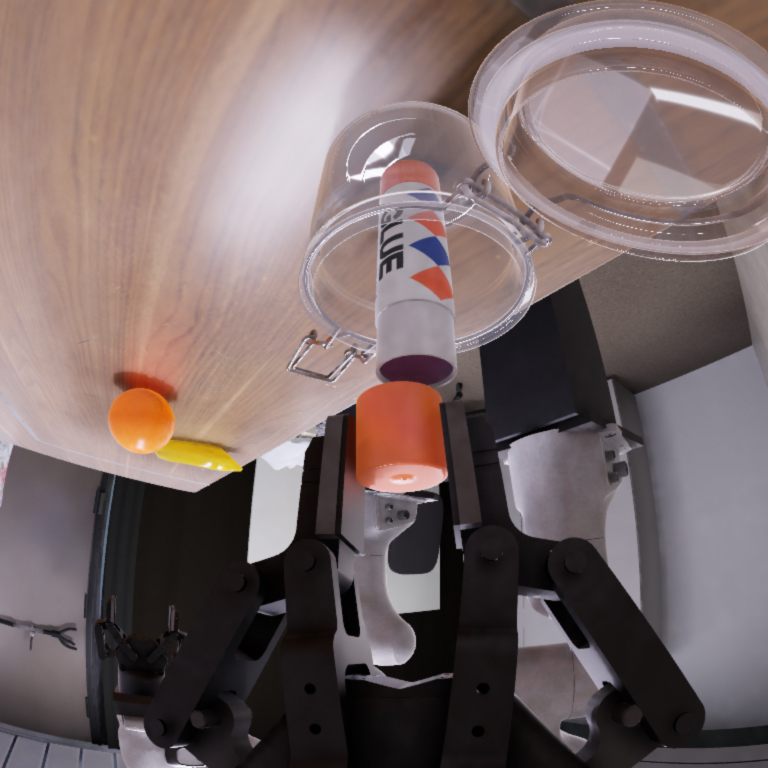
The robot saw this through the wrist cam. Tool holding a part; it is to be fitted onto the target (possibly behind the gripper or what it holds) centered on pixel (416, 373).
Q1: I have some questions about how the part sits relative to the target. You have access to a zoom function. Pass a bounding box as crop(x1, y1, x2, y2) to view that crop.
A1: crop(270, 320, 490, 540)
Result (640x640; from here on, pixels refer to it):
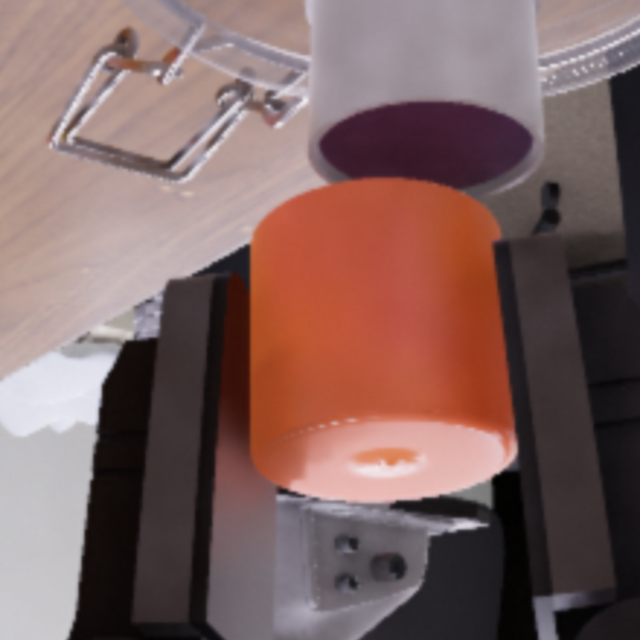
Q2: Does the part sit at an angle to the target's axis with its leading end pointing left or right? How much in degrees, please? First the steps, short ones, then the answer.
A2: Leading end at (375, 247)
20 mm back along its center line: (384, 418)
If it were straight, that would be at (375, 427)
The difference has a component of 10.0 px right
At about 9.89 px/mm, that's 10.0 / 9.89 = 1.0 mm
Its tail end leans asin(1.0 / 20) = 3° that way, so its leading end points left
=> 3° left
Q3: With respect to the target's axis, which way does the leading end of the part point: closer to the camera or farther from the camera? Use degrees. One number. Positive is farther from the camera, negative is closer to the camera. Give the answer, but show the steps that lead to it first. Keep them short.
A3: If it were straight, the part would be seen about 67° from end-on
It's seen about 60° from end-on
Its tail end leans 67 - 60 = 7° closer to the camera, so its leading end points farther from the camera
=> 7
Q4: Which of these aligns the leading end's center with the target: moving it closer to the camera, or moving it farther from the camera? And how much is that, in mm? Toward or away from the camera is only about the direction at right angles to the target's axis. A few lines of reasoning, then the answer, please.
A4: Leading end at (375, 247), target at (426, 156)
Gap along the axis ≈ 7.1 mm
Pushed straight on, it lands at (375, 188)
Its miss has a component of 30.9 px farther from the camera
Scale that way ≈ 4.1 px/mm
Offset = 30.9 / 4.1 = 7.5 mm
=> 7.5 mm closer
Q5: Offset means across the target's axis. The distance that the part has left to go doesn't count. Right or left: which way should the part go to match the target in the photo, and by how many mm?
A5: Right, 5.5 mm
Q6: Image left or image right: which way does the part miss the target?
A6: Image left
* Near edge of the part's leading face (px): (371, 177)
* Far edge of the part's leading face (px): (379, 304)
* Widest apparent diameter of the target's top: 239 px
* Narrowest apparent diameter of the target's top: 108 px
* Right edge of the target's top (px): (545, 155)
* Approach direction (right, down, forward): [0.02, -0.90, 0.43]
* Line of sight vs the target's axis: 63°
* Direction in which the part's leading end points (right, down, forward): [-0.03, -0.83, 0.55]
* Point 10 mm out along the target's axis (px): (427, 244)
